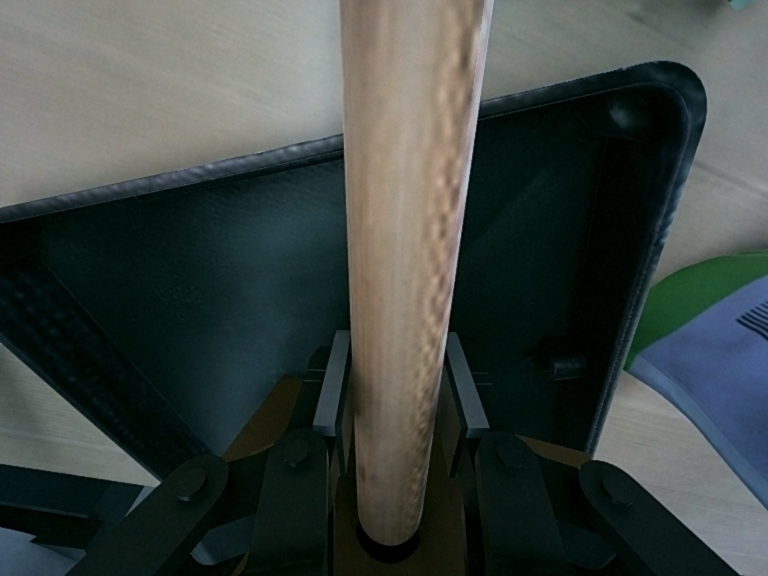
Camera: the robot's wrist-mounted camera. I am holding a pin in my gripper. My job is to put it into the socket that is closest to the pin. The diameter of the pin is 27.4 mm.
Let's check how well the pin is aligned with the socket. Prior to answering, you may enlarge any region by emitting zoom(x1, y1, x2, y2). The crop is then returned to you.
zoom(220, 256, 540, 576)
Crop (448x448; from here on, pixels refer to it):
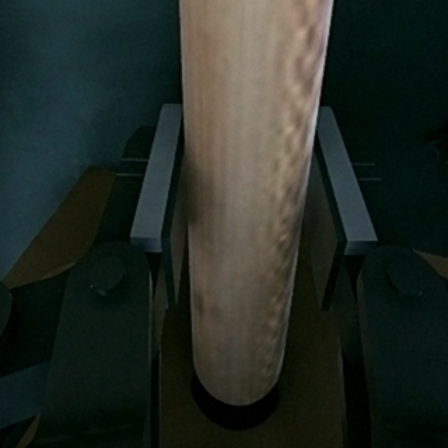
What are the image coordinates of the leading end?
(237, 352)
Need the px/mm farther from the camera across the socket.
3.9
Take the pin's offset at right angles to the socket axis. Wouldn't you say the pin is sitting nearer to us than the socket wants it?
No
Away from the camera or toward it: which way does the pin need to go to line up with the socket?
toward
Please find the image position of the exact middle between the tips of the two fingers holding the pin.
(245, 151)
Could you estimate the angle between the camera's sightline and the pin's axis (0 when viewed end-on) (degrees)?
27
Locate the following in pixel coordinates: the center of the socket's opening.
(236, 365)
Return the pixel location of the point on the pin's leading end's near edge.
(232, 407)
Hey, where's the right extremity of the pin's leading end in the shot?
(282, 359)
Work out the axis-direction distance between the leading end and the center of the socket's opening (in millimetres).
1.5
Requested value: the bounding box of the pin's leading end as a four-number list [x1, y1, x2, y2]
[192, 306, 282, 407]
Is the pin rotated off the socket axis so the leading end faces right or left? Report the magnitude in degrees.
1 deg right
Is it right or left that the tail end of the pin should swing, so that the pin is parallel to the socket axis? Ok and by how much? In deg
1 deg right
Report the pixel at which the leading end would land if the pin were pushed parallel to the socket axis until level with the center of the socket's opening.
(237, 354)
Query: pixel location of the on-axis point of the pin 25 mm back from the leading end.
(240, 302)
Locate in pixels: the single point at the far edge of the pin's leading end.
(242, 307)
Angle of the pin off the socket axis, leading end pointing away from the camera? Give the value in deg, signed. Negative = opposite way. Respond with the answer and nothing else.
-5
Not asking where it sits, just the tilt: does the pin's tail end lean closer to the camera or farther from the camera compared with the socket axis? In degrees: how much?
5 deg farther
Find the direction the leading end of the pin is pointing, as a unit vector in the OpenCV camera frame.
[-0.02, 0.90, 0.44]
